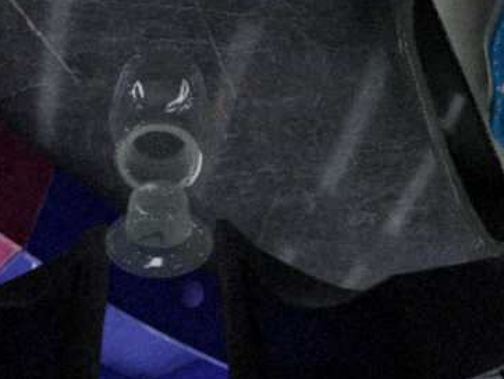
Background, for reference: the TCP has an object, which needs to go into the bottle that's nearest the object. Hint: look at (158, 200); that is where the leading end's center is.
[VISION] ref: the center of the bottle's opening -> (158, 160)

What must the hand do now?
Swing the object's back end 9° toward the viewer, pivoting on its leading end. Move the object 15.5 mm toward the viewer. Then slide it straight in.

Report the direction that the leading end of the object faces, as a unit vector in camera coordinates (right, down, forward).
[-0.03, -0.62, 0.78]

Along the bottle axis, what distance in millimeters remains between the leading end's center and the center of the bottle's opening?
4.2 mm

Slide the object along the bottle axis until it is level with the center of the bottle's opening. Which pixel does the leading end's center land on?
(158, 194)

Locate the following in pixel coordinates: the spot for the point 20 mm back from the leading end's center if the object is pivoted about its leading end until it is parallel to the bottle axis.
(158, 234)

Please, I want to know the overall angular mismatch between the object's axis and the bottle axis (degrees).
10°
